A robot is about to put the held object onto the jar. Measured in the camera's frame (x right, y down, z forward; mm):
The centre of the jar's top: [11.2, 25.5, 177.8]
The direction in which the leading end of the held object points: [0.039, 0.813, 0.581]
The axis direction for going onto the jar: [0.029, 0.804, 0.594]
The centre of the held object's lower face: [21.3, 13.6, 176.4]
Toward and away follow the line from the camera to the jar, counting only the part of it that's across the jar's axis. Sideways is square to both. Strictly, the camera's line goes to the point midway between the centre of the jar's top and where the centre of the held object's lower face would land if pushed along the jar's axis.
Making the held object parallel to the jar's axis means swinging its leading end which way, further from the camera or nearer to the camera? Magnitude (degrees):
Further, 1 degree

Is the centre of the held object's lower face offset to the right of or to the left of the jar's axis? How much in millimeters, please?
Right, 9.8 mm

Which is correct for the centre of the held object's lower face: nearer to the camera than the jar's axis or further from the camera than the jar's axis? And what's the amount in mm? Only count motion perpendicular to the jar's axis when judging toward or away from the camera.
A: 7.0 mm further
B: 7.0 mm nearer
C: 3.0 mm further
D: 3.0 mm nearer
A

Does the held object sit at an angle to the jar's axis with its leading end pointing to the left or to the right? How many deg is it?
Right, 1 degree
